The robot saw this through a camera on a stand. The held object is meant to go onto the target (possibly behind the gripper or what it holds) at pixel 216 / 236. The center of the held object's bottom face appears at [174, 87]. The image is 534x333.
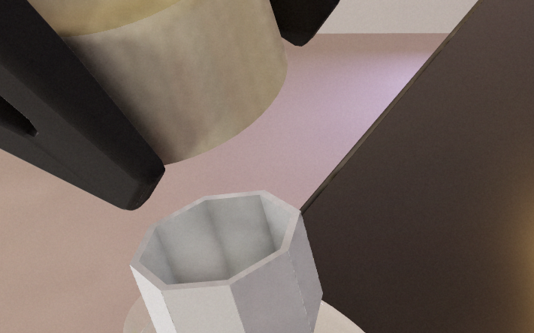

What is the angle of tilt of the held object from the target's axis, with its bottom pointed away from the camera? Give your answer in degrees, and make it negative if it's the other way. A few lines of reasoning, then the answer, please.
If it were straight, the held object would be seen about 68° from end-on
It's seen about 58° from end-on
Its tail end leans 68 - 58 = 10° closer to the camera, so its bottom points farther from the camera
Answer: 10
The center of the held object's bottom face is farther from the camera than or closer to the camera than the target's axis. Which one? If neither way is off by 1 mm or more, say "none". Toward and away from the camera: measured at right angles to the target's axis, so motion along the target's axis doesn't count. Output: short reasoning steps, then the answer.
Bottom at [174, 87], target at [216, 236]
Gap along the axis ≈ 27.9 mm
Pushed straight on, it lands at [227, 245]
Its miss has a component of 11.6 px closer to the camera
Scale that way ≈ 3.26 px/mm
Offset = 11.6 / 3.26 = 3.6 mm
Answer: closer
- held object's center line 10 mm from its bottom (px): [148, 29]
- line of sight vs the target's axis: 59 deg
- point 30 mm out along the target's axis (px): [159, 68]
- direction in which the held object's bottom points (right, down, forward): [0.22, 0.68, 0.70]
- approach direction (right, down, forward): [0.20, 0.81, 0.55]
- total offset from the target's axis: 3.7 mm
